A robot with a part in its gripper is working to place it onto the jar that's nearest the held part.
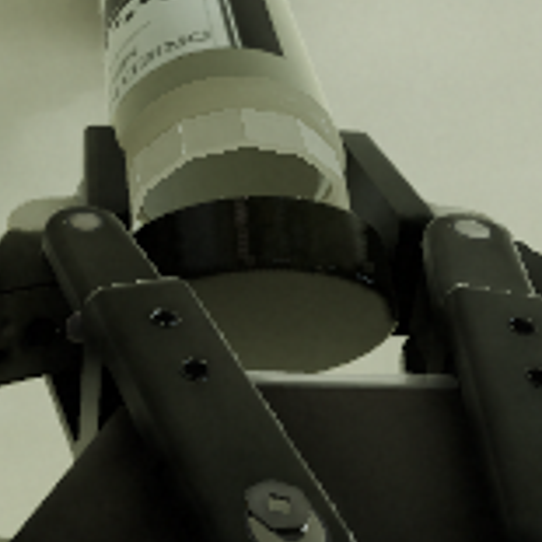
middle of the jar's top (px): (237, 228)
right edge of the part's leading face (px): (384, 252)
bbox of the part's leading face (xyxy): [112, 194, 384, 322]
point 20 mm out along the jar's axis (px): (257, 321)
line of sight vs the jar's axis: 46°
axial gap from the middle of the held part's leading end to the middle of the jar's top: 6.2 mm
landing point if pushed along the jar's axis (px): (239, 239)
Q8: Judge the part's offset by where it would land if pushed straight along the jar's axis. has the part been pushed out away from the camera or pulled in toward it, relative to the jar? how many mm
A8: pushed out away from the camera, 2.7 mm
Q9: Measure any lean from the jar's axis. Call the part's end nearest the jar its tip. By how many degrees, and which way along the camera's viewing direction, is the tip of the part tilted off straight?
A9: 14° toward the camera
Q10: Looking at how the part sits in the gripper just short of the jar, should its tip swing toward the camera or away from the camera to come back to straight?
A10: Its tip should swing 14° away from the camera.
